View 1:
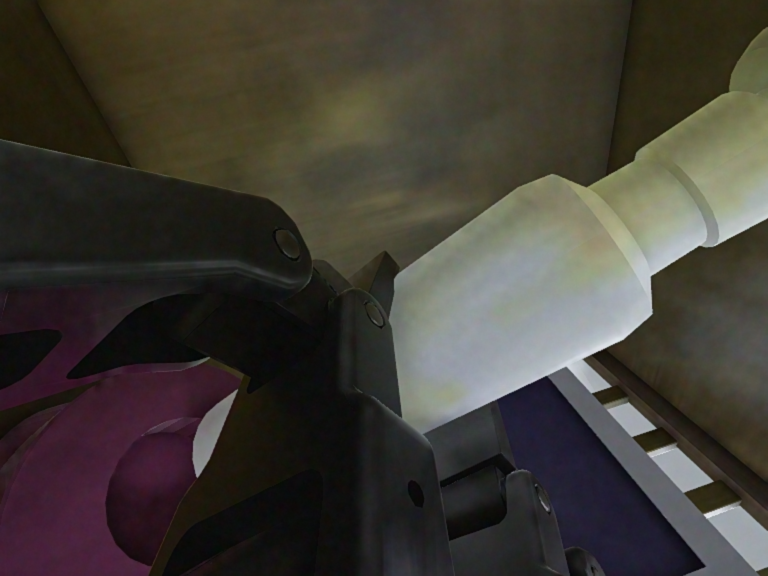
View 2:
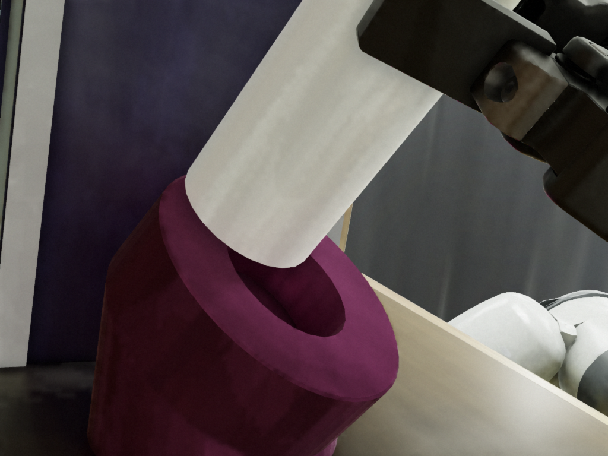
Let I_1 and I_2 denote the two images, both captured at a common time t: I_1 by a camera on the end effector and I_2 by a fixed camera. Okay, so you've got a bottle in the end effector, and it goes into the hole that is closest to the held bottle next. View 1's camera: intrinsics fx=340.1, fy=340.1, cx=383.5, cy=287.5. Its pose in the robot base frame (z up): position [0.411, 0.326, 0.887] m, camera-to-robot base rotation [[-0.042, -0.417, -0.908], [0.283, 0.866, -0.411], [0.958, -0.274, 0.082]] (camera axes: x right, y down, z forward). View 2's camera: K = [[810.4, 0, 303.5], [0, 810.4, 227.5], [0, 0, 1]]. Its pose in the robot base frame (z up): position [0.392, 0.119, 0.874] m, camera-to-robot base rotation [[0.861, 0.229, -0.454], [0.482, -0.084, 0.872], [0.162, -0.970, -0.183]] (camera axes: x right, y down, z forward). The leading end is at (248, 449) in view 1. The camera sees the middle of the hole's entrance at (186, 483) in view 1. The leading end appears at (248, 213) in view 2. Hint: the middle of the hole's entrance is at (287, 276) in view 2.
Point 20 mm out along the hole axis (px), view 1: (220, 469)
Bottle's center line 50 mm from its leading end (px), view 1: (344, 394)
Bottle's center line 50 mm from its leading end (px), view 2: (351, 76)
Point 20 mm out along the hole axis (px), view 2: (331, 229)
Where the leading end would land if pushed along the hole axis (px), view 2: (235, 228)
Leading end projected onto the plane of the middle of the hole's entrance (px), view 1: (238, 453)
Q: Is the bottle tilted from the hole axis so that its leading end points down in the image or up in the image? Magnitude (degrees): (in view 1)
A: Down, 5 degrees
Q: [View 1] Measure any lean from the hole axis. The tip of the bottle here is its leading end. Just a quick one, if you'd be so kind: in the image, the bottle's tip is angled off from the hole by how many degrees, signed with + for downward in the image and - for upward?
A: +5°
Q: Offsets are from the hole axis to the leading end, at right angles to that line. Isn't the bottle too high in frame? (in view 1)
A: Yes
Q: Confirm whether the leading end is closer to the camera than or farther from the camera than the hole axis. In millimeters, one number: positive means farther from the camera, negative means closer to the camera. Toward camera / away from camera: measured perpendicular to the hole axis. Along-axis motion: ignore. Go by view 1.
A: 20.2
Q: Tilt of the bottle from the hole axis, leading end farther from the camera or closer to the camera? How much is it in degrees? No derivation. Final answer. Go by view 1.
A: Closer, 2 degrees
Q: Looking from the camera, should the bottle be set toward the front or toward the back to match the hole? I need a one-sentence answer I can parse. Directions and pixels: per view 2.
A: It should be set toward the front.
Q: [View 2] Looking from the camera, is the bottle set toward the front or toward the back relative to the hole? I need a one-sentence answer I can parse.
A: It is set toward the back.
